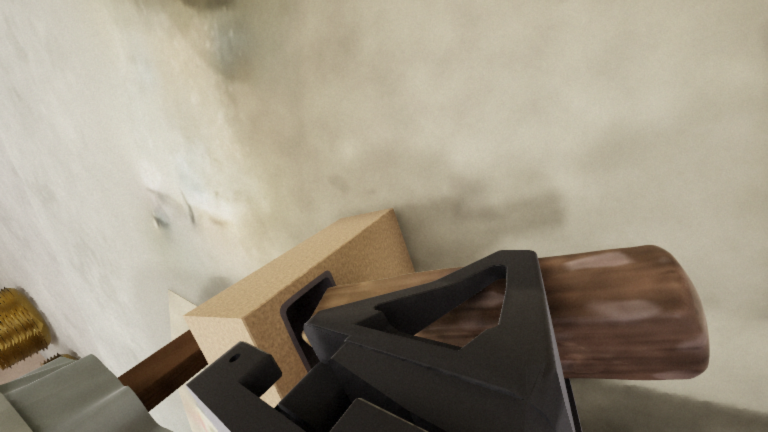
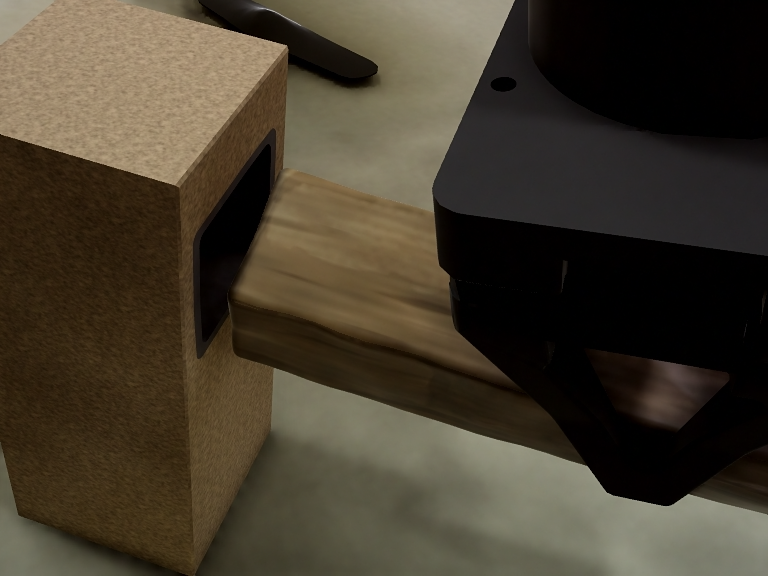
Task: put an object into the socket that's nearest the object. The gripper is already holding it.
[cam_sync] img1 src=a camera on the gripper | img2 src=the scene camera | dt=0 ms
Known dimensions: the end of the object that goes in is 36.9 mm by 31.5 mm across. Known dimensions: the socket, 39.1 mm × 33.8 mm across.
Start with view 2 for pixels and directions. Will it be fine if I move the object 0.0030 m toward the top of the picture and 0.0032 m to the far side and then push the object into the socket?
Not yet. Tilt the object's rear end 5.4 degrees to the near side, pivoting on its leading end. Turn it 17.6 degrees clockwise, as seen from its rear end. Then make that move, and guide it straight in.

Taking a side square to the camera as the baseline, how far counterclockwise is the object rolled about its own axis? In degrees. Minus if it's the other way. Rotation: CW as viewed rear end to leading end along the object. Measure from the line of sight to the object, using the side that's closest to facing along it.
-27.8

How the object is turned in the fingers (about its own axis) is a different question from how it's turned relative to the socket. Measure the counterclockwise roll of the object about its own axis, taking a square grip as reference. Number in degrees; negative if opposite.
12.9
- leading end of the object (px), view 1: (332, 330)
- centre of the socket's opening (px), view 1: (321, 323)
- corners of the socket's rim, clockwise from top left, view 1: (283, 310), (327, 274), (352, 333), (314, 376)
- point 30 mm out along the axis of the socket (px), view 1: (365, 325)
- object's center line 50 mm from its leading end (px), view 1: (416, 325)
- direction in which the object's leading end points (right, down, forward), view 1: [-0.82, 0.23, 0.52]
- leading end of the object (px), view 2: (254, 261)
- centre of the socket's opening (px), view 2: (236, 242)
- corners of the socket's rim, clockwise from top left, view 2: (271, 137), (267, 246), (201, 349), (198, 237)
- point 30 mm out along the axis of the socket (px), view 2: (360, 279)
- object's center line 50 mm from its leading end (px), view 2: (467, 327)
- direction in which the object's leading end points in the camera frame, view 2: [-0.95, -0.30, 0.06]
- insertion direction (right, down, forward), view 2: [-0.95, -0.28, 0.15]
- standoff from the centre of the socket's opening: 0.0063 m
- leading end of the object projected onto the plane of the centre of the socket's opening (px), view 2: (228, 253)
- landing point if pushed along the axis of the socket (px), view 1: (324, 330)

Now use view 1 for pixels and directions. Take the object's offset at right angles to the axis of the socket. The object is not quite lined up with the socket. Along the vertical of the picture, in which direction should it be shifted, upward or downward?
Upward

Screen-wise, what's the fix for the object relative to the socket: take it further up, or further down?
Take it further up on the screen.

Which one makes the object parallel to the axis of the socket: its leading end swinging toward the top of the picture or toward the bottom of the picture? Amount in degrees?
up, 5.3 degrees

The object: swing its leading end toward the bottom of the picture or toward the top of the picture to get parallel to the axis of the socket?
up
